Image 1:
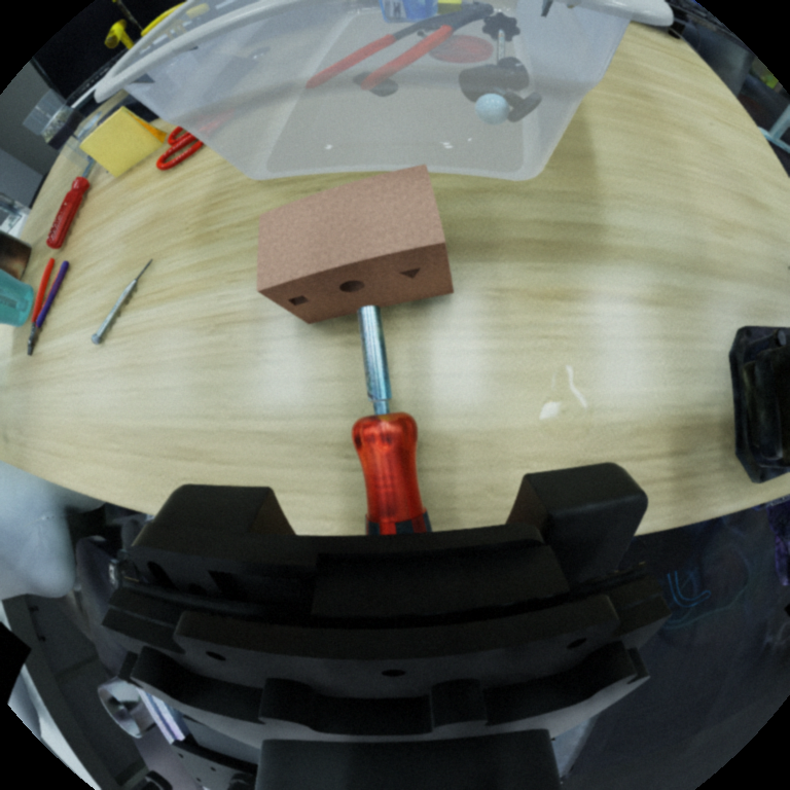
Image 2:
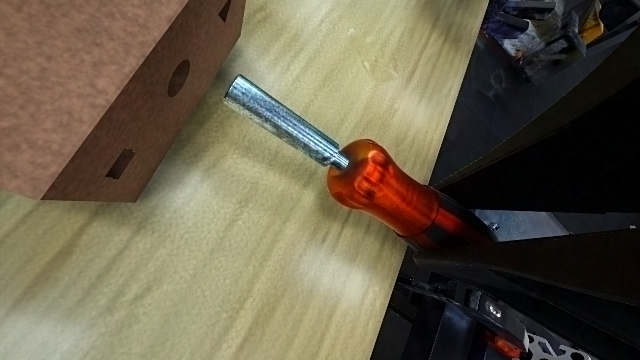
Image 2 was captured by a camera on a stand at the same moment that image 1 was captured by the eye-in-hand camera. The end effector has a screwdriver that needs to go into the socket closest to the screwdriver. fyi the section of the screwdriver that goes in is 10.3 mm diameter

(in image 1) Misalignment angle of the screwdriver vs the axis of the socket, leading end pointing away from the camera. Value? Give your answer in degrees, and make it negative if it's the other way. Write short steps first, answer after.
If it were straight, the screwdriver would be seen about 67° from end-on
It's seen about 73° from end-on
Its tail end leans 73 - 67 = 6° away from the camera, so its leading end points toward the camera
Answer: -6
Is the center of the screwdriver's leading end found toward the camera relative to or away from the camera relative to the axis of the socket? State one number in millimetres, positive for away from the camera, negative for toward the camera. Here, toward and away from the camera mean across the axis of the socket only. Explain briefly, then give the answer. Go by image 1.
Image 1: leading end at (368, 308), socket at (352, 286)
Image 2: leading end at (230, 87), socket at (179, 78)
Let g be the gap along the axis, d the offset away from image 1's camera, and s the offset to the right in image 1
s ≈ 6.3 mm
In image 1 it looks 10.4 mm out along the axis: 0.89 g + 0.45 d - 0.01 s = 10.4
In image 2 it looks -5.3 mm across the axis (down is positive): 0.6 d - 0.8 s = -5.3
Solving: g = 12.0 mm, d = -0.4 mm
Answer: -0.4
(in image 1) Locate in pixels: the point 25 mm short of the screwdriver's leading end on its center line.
(375, 364)
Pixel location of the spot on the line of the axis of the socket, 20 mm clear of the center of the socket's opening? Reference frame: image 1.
(356, 327)
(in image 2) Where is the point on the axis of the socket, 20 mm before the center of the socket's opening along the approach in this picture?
(246, 116)
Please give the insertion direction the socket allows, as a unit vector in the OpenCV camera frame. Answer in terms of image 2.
[-0.83, -0.44, -0.33]
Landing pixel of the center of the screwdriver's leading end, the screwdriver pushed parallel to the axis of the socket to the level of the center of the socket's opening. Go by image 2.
(191, 64)
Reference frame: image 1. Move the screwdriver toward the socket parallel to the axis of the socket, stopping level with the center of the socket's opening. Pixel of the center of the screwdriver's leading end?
(366, 284)
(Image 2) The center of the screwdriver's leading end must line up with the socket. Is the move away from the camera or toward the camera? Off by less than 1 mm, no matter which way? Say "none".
toward
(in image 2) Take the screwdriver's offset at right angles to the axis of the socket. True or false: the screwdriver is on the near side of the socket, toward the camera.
False
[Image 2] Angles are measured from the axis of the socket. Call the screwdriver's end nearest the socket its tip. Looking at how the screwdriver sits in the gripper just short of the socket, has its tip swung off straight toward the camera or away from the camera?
Its tip has swung 5° toward the camera.
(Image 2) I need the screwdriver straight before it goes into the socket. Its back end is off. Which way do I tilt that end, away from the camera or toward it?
Toward the camera.
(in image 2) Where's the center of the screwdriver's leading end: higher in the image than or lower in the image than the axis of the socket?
higher
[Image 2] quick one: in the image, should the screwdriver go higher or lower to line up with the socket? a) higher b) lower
b
